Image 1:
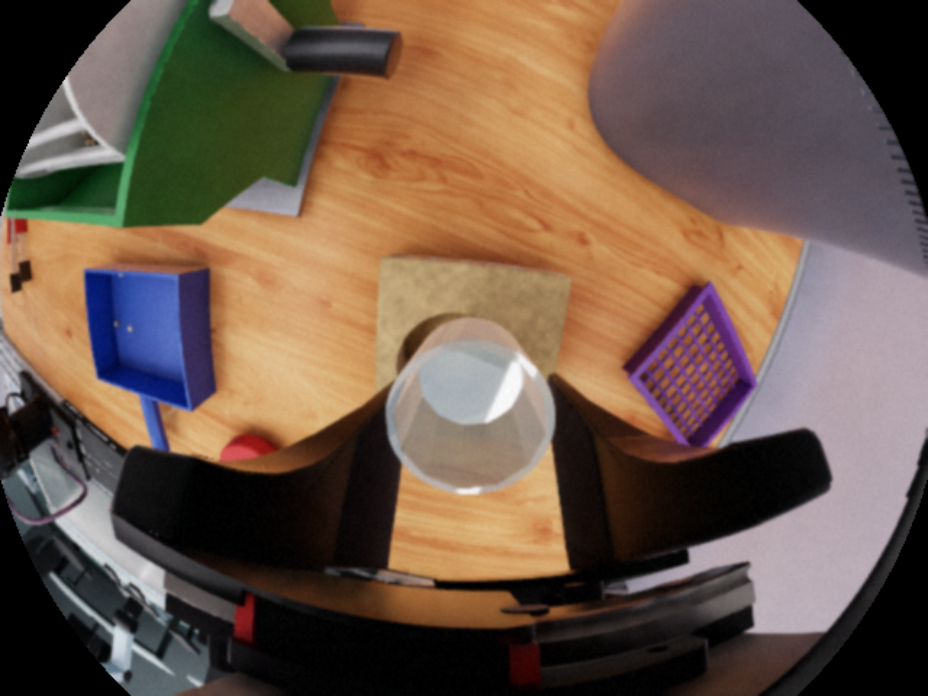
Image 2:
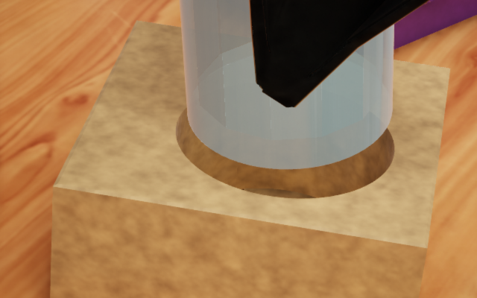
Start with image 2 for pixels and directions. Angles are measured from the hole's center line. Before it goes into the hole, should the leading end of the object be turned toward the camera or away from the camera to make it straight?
toward
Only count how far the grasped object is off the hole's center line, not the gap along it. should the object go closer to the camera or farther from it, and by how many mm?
closer to the camera, 8 mm
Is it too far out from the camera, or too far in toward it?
Too far out from the camera, 8 mm.
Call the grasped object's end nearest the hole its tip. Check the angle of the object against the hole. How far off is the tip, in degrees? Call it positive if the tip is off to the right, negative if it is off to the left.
+6°
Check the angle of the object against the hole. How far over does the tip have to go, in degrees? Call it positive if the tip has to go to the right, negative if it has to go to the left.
-6°
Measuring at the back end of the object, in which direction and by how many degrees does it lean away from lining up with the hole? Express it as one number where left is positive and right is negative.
+6°
